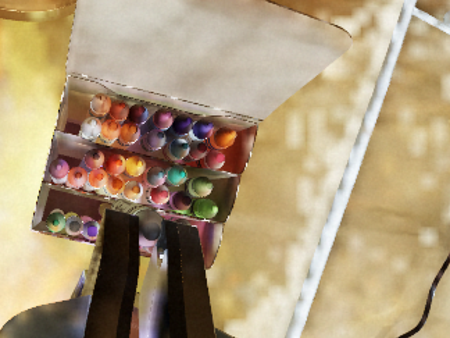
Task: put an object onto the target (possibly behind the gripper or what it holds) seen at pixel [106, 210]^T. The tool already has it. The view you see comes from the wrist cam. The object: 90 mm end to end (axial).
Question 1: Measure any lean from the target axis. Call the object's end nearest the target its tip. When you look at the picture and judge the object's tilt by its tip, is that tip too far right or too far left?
The tip is too far right.

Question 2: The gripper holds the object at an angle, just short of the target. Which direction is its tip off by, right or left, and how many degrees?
Right, 2.3 degrees

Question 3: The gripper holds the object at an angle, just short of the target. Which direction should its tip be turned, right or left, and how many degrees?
Left, 2.3 degrees

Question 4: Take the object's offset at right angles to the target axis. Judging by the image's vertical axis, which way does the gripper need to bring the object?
Down

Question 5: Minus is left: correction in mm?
2.9 mm

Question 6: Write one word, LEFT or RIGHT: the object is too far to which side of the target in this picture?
LEFT

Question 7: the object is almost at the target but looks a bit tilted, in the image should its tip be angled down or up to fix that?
its tip should be angled down.

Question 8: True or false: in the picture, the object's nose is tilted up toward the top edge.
True
